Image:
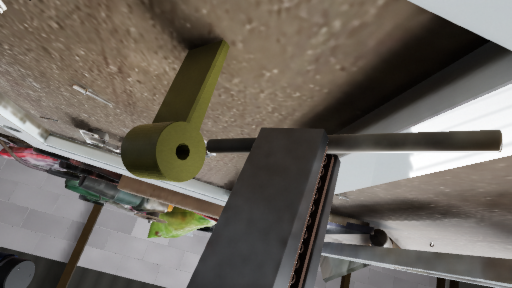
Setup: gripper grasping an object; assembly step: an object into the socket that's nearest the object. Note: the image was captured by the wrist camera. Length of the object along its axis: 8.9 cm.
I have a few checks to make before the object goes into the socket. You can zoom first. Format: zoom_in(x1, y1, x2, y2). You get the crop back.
zoom_in(140, 80, 260, 200)
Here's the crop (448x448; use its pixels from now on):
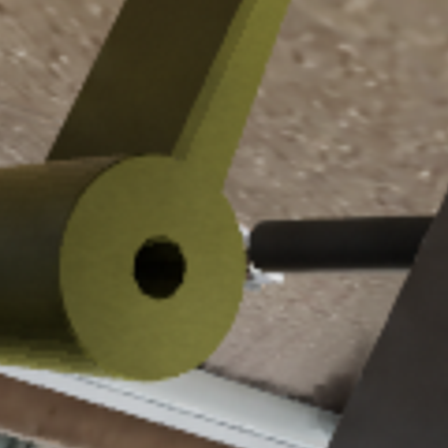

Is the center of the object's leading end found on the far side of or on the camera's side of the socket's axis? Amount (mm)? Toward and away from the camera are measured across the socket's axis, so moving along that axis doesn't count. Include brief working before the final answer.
Leading end at [262, 246], socket at [160, 267]
Gap along the axis ≈ 14.1 mm
Pushed straight in, it lands at [178, 247]
Its miss has a component of 18.4 px away from the camera
Scale that way ≈ 7.23 px/mm
Offset = 18.4 / 7.23 = 2.5 mm
Final answer: far side, 2.5 mm

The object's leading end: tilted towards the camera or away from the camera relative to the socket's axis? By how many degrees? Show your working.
If it were straight, the object would be seen about 42° from end-on
It's seen about 50° from end-on
Its rear end leans 50 - 42 = 8° away from the camera, so its leading end points towards the camera
Final answer: towards, 8 degrees

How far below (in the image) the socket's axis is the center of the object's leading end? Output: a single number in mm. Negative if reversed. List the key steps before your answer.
Leading end at [262, 246], socket at [160, 267]
Gap along the axis ≈ 14.1 mm
Pushed straight in, it lands at [178, 247]
Its miss has a component of 20.6 px up in the image
Scale that way ≈ 8.86 px/mm
Offset = 20.6 / 8.86 = 2.3 mm
Final answer: -2.3

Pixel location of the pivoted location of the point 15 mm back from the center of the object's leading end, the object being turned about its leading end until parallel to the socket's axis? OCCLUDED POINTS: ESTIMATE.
[367, 246]
